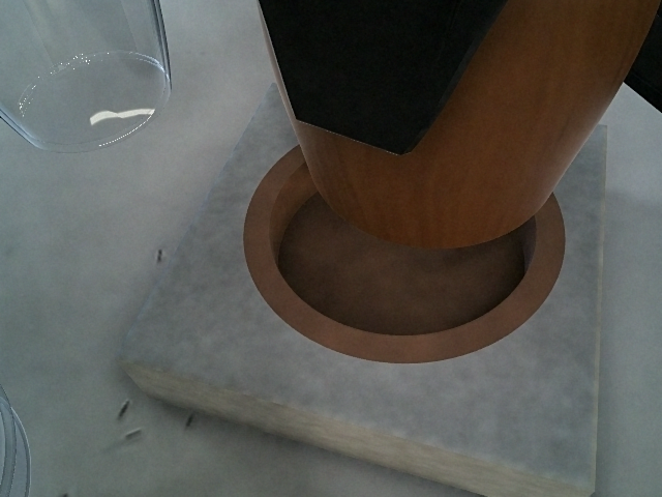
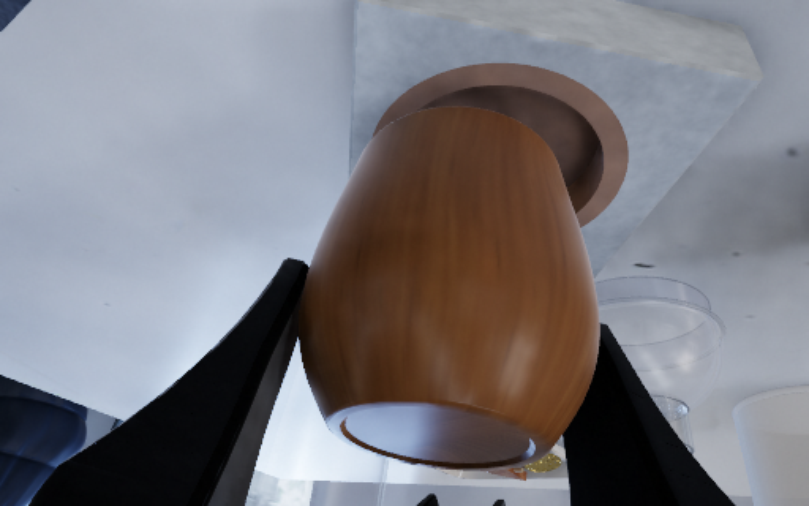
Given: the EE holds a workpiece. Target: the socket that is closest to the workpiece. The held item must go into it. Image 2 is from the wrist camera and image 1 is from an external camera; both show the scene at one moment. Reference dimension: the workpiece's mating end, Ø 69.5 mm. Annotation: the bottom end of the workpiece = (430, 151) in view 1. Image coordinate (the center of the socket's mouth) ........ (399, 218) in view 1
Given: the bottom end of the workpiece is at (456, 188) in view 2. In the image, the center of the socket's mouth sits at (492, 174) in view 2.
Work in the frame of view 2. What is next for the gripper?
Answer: Move the workpiece 12 mm to the right and 7 mm further from the camera. Then push it straight in.
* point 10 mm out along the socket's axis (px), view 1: (399, 193)
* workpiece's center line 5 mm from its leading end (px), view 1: (431, 137)
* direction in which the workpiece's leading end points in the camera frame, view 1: [0.07, 0.58, 0.81]
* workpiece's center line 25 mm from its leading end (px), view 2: (451, 249)
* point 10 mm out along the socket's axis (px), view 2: (490, 196)
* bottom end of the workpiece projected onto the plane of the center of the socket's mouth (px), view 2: (460, 157)
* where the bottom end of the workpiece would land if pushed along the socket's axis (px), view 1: (427, 188)

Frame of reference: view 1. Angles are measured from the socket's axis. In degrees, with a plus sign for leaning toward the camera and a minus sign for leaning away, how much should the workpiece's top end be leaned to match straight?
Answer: -2°

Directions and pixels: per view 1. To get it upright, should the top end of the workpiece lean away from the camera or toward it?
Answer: away
